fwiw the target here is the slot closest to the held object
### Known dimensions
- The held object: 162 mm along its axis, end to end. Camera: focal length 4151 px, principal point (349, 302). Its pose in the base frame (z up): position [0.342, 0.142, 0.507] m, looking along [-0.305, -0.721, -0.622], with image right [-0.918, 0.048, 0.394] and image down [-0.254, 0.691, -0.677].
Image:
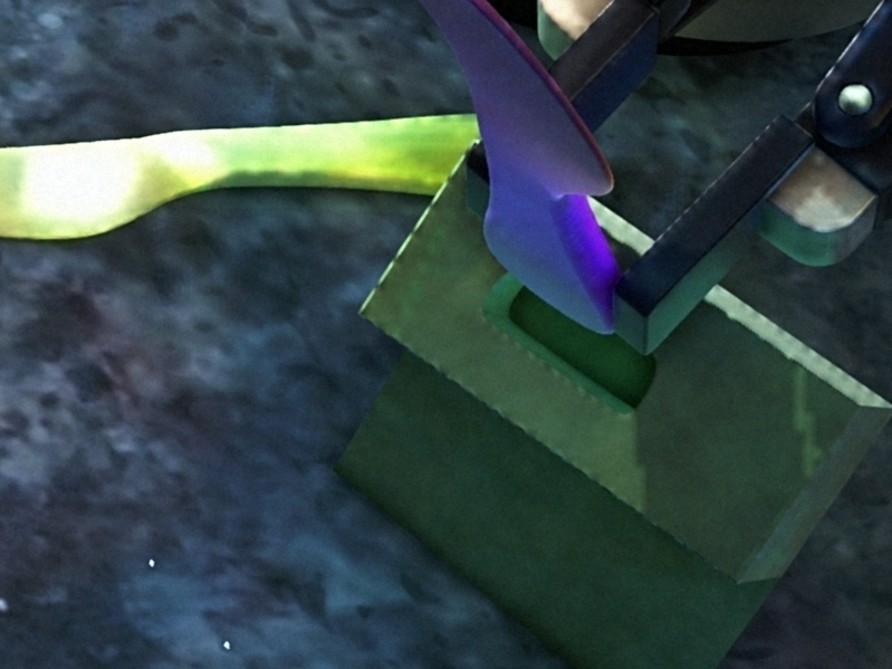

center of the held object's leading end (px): (566, 285)
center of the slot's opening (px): (574, 331)
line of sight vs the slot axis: 12°
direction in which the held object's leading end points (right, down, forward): [0.11, 0.21, 0.97]
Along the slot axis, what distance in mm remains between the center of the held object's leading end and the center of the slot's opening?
Unclear when looking along the axis: about 0 to 22 mm. A side view would help.
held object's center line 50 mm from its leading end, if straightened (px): (490, 270)
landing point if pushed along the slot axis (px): (573, 286)
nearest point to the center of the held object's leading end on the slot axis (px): (568, 330)
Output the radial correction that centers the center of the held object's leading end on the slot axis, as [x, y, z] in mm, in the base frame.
[-1.9, 5.0, -4.4]
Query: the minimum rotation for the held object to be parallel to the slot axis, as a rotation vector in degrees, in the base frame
[-10, 9, 0]
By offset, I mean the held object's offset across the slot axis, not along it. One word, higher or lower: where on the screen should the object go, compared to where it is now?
lower
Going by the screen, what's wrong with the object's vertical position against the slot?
It's high
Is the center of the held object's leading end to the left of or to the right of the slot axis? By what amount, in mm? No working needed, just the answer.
0 mm
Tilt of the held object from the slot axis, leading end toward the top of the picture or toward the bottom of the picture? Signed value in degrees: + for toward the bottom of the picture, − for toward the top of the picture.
10
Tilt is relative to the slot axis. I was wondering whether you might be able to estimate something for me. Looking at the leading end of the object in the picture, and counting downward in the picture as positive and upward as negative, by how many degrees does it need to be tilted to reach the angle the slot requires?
-10°
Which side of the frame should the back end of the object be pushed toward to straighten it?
Left
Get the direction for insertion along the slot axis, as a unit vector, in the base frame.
[-0.55, -0.66, -0.52]
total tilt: 13°
